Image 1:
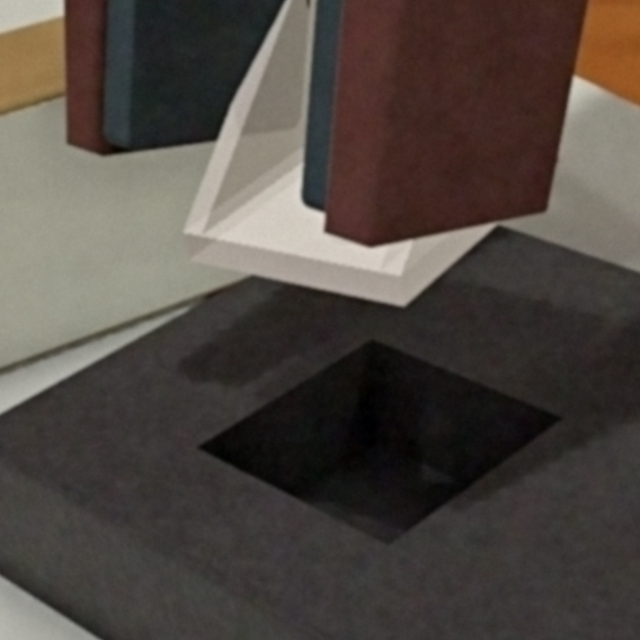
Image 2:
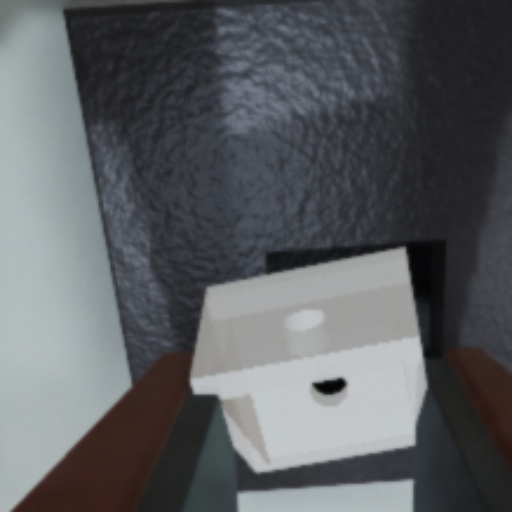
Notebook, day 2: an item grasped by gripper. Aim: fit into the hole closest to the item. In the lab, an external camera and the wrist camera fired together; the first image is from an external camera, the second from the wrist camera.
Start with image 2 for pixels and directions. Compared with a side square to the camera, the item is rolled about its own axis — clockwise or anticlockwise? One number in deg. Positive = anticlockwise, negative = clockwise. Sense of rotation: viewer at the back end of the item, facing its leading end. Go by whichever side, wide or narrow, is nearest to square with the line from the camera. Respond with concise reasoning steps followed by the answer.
Across its leading end, its midline runs from (233, 379) to (420, 344)
Square to the camera, that would run from (230, 363) to (420, 360)
So it's rolled about 11° anticlockwise
Answer: 11

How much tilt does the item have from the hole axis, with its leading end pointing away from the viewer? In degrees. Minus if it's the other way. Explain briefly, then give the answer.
Leading end at (325, 362)
10 mm back along its center line: (326, 409)
If it were straight, that would be at (331, 405)
The difference has a component of 2.4 px away from the viewer
At about 8.7 px/mm, that's 2.4 / 8.7 = 0.3 mm
Its back end leans asin(0.3 / 10) = 2° that way, so its leading end points toward the viewer
Answer: -2

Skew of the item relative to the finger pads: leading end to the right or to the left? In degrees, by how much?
right, 1 degree

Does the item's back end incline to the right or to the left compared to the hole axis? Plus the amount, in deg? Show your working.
Leading end at (325, 362)
10 mm back along its center line: (326, 409)
If it were straight, that would be at (331, 405)
The difference has a component of 5.9 px to the left
At about 9.7 px/mm, that's 5.9 / 9.7 = 0.6 mm
Its back end leans asin(0.6 / 10) = 3° that way, so its leading end points to the right
Answer: left, 3 degrees

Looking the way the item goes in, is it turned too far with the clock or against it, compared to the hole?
Against it

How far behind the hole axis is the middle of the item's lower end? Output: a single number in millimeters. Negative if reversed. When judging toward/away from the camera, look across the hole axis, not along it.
-5.4
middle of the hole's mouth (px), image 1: (379, 432)
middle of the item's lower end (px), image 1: (366, 222)
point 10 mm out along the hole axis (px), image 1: (374, 331)
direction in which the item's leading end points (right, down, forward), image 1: [0.14, 0.84, 0.52]
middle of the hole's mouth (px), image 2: (357, 335)
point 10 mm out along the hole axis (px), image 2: (364, 372)
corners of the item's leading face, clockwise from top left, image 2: (206, 287), (405, 246), (432, 429), (257, 460)
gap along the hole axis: 16.6 mm
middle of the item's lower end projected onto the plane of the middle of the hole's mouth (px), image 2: (317, 301)
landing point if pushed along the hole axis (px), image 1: (374, 390)
